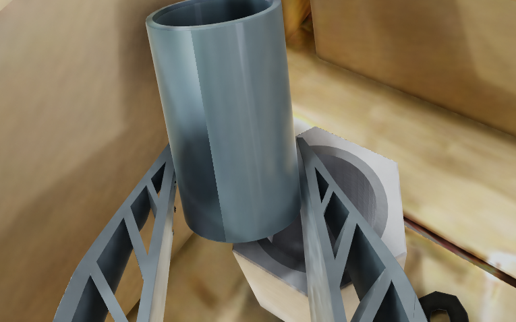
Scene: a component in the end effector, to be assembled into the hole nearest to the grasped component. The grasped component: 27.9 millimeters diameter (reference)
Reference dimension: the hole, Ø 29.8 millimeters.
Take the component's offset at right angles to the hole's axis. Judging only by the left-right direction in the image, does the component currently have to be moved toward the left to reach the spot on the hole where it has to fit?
No
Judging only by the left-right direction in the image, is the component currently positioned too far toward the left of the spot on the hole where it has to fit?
Yes
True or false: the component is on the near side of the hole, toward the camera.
True
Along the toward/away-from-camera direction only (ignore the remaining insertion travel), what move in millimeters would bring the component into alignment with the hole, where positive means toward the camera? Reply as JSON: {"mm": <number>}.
{"mm": -1.0}
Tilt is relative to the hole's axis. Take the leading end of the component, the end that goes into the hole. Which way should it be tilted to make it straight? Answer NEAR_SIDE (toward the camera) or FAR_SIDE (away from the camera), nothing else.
FAR_SIDE
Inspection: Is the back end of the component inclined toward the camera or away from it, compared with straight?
The back end is inclined 31° away from the camera.
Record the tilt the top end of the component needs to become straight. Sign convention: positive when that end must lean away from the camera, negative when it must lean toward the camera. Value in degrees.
-31°
